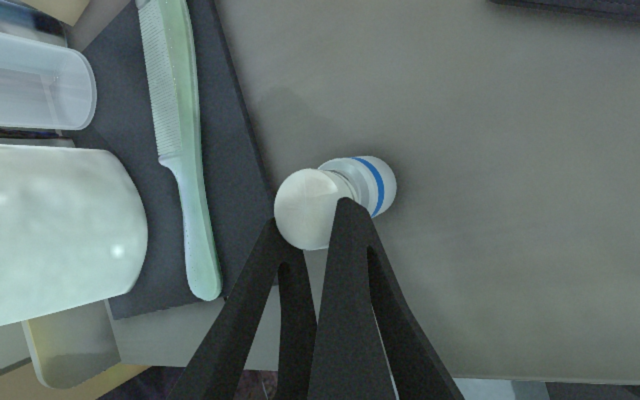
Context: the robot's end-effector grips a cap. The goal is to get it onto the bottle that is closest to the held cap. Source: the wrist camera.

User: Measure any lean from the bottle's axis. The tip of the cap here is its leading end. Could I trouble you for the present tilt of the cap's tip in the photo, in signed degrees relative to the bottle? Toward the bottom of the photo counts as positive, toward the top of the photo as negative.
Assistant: +9.3°

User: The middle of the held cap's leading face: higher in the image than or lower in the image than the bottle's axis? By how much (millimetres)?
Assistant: 3.7 mm lower

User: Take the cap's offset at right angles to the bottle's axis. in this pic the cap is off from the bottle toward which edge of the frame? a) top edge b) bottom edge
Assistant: b

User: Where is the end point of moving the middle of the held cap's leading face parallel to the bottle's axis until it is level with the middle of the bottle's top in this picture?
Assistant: [335, 205]

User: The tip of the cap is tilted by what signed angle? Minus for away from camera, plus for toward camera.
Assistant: -3.1°

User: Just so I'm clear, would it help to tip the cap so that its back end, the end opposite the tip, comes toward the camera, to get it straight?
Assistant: No

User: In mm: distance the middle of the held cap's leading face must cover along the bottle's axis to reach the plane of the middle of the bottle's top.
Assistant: 8.6 mm

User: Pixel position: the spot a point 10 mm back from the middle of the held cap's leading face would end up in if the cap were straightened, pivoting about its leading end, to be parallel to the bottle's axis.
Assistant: [308, 214]

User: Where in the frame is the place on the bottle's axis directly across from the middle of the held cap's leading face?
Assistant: [318, 200]

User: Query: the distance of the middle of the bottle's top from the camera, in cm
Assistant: 12.6 cm

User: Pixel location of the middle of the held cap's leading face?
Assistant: [323, 209]

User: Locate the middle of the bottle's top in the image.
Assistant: [329, 197]

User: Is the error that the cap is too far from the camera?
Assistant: No

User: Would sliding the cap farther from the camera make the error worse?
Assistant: No
